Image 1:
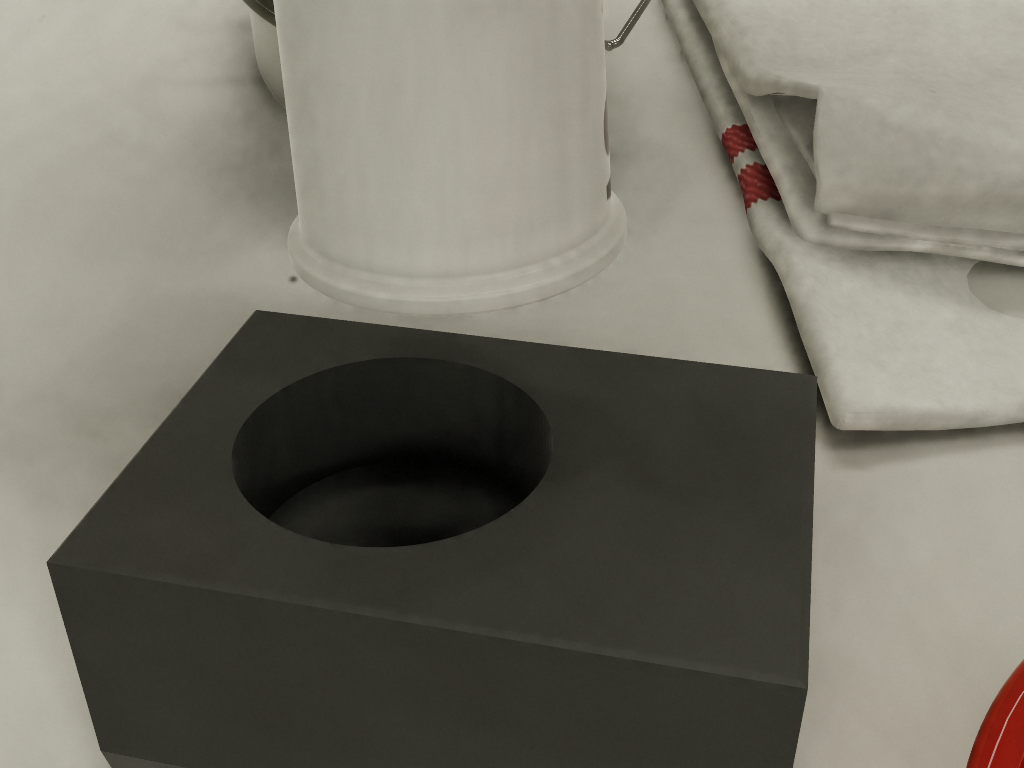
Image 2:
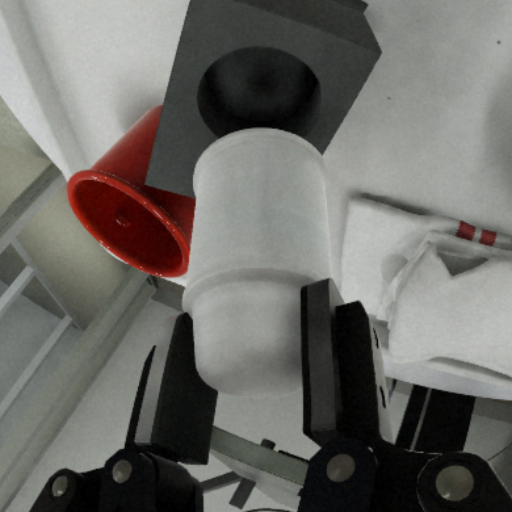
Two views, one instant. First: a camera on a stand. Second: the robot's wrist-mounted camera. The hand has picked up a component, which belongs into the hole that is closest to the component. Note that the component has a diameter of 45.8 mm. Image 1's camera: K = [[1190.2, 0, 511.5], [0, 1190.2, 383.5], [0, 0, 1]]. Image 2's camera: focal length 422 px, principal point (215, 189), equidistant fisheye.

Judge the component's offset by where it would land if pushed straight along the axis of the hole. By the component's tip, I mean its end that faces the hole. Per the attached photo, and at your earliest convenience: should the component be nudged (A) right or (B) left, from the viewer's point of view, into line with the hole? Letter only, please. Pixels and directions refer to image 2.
B
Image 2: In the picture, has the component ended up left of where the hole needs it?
No
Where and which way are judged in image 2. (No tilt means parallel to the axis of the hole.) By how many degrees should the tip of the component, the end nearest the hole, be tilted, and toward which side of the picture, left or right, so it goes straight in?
2° to the right
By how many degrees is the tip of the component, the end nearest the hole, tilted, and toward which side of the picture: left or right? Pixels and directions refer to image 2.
2° to the left
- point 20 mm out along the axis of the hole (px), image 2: (257, 135)
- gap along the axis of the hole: 0.032 m
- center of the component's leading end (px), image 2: (261, 183)
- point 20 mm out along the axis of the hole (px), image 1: (385, 326)
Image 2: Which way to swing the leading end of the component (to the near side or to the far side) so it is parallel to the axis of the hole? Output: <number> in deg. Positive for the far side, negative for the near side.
-3
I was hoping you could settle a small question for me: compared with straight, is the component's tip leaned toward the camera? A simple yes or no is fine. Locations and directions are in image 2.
No
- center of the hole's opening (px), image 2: (259, 103)
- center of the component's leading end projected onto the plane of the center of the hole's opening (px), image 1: (464, 429)
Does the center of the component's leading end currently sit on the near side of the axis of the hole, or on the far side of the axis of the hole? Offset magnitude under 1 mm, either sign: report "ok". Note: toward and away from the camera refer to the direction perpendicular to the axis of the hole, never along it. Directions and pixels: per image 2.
far side
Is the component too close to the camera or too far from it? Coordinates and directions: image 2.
Too far
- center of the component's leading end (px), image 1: (458, 237)
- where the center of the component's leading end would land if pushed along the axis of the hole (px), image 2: (264, 125)
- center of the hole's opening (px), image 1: (393, 441)
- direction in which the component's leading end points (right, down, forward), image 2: [0.09, -0.68, 0.73]
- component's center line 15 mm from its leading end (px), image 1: (449, 132)
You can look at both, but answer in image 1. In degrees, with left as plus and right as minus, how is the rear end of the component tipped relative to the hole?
+3°
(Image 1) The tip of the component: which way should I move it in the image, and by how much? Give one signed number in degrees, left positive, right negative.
3°
